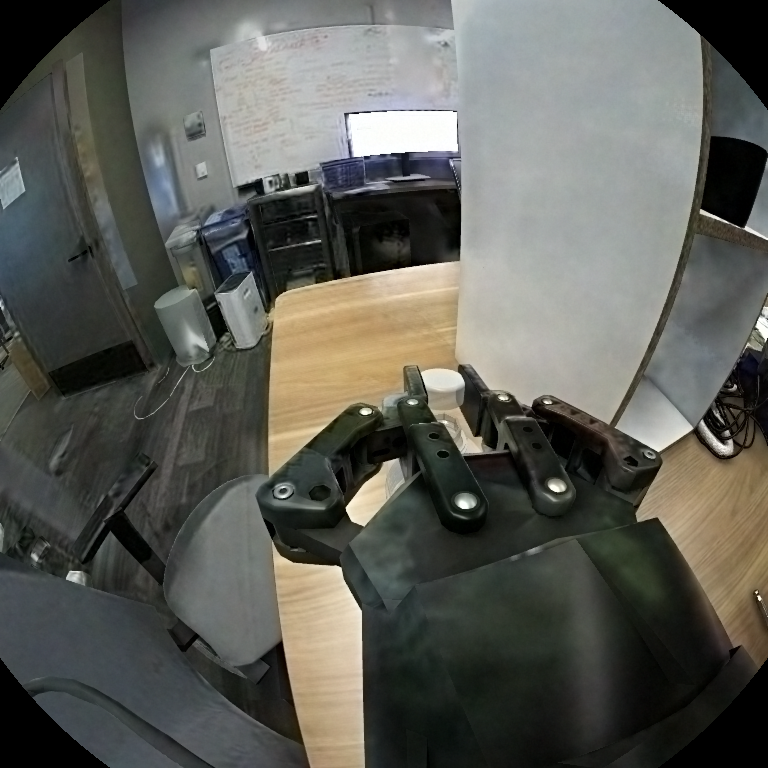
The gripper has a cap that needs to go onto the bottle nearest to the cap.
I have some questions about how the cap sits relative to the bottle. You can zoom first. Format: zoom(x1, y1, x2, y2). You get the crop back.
zoom(390, 330, 500, 440)
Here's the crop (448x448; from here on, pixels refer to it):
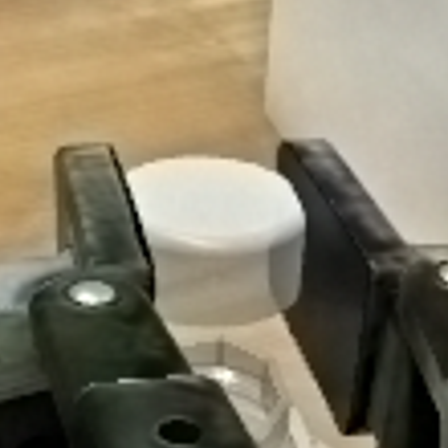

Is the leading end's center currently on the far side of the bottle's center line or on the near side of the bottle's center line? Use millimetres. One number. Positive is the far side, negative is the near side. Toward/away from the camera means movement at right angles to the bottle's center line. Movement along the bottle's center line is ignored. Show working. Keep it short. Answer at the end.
Leading end at (203,275), bottle at (211,389)
Gap along the axis ≈ 8.9 mm
Pushed straight on, it lands at (200,323)
Its miss has a component of 65.1 px to the far side
Scale that way ≈ 5.78 px/mm
Offset = 65.1 / 5.78 = 11.3 mm
Final answer: 11.3

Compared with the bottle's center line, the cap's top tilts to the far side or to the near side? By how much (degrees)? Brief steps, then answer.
Leading end at (203,275)
10 mm back along its center line: (207,204)
If it were straight, that would be at (206,216)
The difference has a component of 14.4 px to the far side
At about 5.44 px/mm, that's 14.4 / 5.44 = 2.6 mm
Its top leans asin(2.6 / 10) = 15° that way, so its leading end points to the near side
Final answer: far side, 15°

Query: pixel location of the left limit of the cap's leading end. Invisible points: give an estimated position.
(103,268)

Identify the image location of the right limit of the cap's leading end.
(302,282)

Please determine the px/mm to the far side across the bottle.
6.0

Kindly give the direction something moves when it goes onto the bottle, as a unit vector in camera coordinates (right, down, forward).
[0.08, 0.74, 0.67]

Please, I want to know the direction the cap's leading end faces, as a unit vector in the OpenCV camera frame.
[0.03, 0.89, 0.45]

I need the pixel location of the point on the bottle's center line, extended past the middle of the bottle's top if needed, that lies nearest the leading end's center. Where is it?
(215,341)
